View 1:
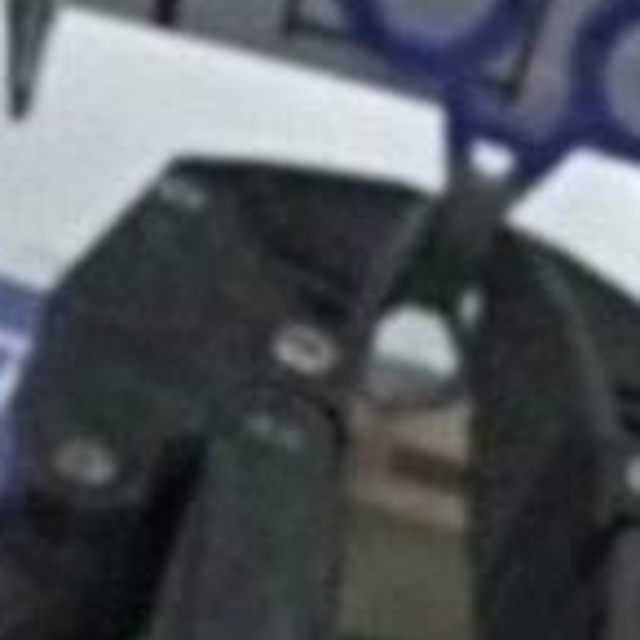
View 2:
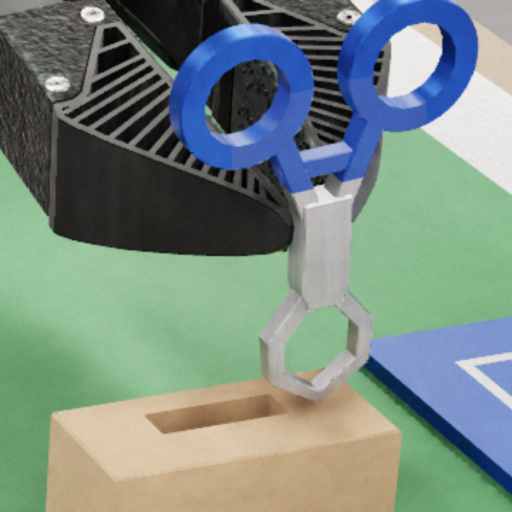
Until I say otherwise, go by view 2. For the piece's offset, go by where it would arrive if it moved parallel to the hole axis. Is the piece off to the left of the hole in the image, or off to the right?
It's off to the right.
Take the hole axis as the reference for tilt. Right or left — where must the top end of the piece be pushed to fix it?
It must be pushed to the right.
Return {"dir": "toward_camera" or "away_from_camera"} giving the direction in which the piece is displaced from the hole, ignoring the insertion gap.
{"dir": "away_from_camera"}
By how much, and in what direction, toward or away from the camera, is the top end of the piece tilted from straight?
6.0° toward the camera
